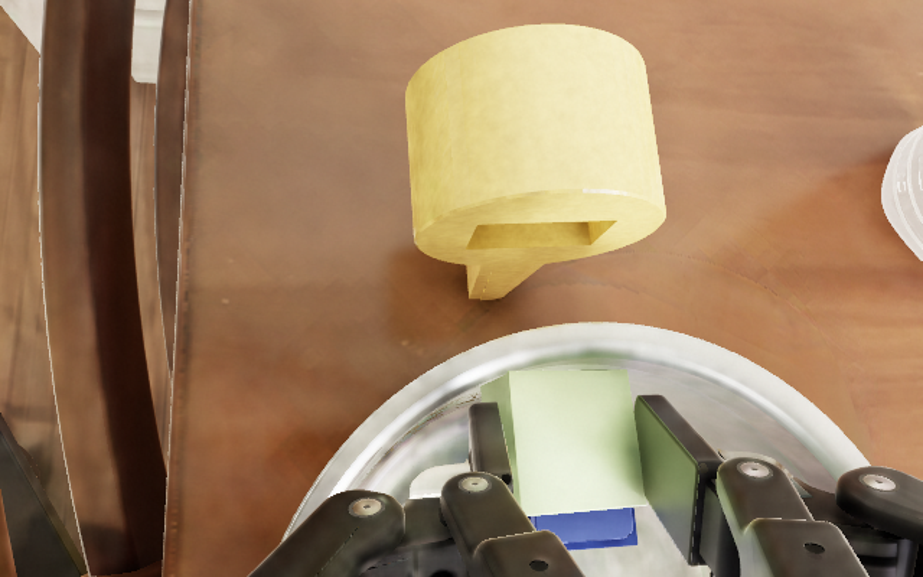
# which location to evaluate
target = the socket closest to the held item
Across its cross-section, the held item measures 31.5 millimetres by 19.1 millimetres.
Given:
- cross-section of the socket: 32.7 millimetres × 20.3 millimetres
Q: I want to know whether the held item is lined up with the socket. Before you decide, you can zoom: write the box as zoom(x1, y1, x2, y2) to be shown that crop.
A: zoom(360, 120, 790, 550)
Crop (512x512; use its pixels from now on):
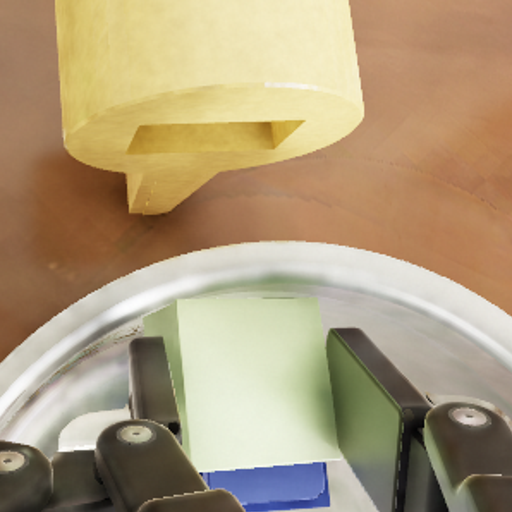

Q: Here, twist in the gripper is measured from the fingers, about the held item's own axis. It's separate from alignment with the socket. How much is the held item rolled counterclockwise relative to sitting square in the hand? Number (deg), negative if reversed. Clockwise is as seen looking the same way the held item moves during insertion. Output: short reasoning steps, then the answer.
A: Across its leading end, its midline runs from (157, 307) to (295, 305)
Square in the fingers, that would run from (152, 311) to (303, 301)
So it's rolled about 16° clockwise
Final answer: -16

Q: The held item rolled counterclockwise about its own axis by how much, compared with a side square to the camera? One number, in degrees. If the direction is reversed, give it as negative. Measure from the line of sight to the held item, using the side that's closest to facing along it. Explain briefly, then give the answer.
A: Across its leading end, its midline runs from (157, 307) to (295, 305)
Square to the camera, that would run from (153, 313) to (305, 299)
So it's rolled about 27° clockwise
Final answer: -27

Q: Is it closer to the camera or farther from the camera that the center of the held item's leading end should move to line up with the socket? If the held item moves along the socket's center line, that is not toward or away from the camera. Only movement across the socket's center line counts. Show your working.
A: Leading end at (228, 306), socket at (211, 138)
Gap along the axis ≈ 32.8 mm
Pushed straight in, it lands at (213, 154)
Its miss has a component of 16.2 px farther from the camera
Scale that way ≈ 1.28 px/mm
Offset = 16.2 / 1.28 = 12.7 mm
Final answer: Closer

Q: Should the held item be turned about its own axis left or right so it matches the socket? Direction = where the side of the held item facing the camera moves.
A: Left

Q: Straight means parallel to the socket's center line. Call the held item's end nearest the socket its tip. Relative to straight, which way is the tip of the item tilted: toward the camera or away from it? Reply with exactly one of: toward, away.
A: away

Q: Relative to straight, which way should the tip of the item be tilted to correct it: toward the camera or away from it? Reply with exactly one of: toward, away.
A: toward

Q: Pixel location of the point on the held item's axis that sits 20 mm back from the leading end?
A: (239, 405)

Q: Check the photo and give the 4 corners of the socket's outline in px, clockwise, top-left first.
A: (139, 124), (307, 119), (274, 149), (124, 154)

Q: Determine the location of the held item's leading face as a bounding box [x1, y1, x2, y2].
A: [141, 296, 319, 315]

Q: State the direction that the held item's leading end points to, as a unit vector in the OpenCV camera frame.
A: [-0.07, -0.96, 0.29]

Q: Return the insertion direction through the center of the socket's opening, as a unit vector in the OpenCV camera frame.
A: [-0.07, -0.97, 0.21]

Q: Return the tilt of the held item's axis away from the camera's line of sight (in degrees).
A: 81

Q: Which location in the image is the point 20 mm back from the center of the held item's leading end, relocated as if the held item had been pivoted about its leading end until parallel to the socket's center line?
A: (238, 405)

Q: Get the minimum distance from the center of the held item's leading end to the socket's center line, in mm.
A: 12.7
